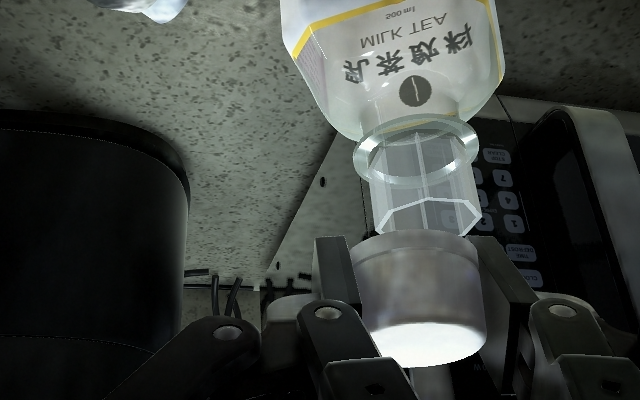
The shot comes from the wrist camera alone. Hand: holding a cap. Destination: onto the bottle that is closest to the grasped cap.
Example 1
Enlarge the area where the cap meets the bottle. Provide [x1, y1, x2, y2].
[270, 120, 550, 400]
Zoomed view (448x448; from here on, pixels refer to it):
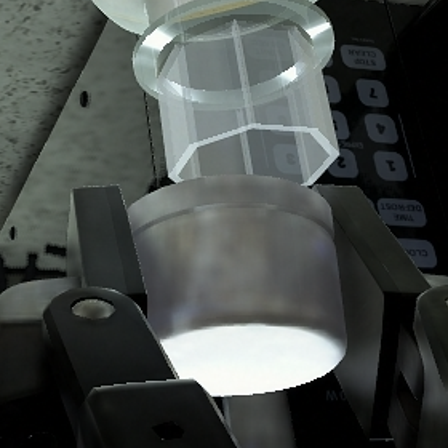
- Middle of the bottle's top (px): [253, 166]
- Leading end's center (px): [223, 221]
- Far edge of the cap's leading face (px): [231, 262]
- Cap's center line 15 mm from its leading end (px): [232, 317]
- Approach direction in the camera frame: [-0.08, -0.86, 0.50]
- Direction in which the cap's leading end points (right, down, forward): [-0.02, -0.87, 0.50]
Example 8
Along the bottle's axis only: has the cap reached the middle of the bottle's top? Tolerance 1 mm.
No
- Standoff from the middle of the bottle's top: 10 mm
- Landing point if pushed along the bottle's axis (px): [213, 160]
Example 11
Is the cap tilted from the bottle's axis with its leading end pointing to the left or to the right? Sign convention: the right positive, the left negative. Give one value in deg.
+3.3
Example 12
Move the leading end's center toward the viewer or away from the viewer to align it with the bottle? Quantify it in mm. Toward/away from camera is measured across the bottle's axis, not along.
4 mm away
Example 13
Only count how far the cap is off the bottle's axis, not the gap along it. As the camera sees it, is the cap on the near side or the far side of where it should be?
the near side
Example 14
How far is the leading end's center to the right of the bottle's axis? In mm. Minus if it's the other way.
-6
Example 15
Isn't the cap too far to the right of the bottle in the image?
No
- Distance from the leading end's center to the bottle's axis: 7 mm
